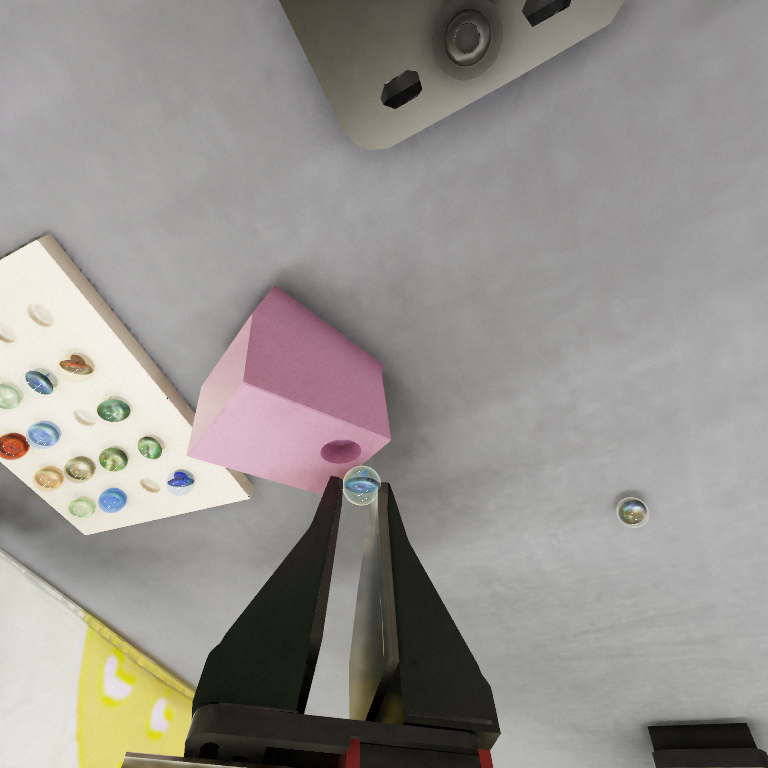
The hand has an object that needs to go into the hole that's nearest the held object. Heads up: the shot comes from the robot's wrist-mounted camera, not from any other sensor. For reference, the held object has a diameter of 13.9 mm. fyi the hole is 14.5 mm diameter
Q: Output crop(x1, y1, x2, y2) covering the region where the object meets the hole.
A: crop(280, 380, 420, 520)
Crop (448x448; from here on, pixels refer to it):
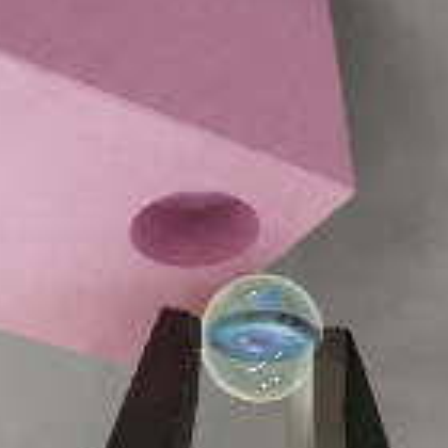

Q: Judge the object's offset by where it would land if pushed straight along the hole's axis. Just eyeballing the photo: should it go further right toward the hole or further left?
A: It should go further left.

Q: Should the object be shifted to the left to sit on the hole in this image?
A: Yes
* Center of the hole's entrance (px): (195, 230)
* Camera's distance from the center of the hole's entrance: 16.8 cm
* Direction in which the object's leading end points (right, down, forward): [-0.01, -0.77, 0.63]
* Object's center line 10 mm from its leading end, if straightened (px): (269, 358)
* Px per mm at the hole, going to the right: 9.0
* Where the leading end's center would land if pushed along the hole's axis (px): (262, 271)

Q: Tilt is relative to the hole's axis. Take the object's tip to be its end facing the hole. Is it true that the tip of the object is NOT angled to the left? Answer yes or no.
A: yes

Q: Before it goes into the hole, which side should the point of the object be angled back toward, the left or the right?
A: It should be angled back toward the left.

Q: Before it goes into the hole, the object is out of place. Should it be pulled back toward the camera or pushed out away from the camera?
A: Pulled back

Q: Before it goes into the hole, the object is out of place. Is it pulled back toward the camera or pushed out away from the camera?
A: Pushed out
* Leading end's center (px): (263, 282)
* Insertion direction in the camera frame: [-0.11, -0.72, 0.68]
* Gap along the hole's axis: 2 mm
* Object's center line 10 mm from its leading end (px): (261, 362)

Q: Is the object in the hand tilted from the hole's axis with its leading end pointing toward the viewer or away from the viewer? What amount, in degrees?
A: Toward, 4 degrees

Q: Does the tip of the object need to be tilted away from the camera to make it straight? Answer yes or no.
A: yes
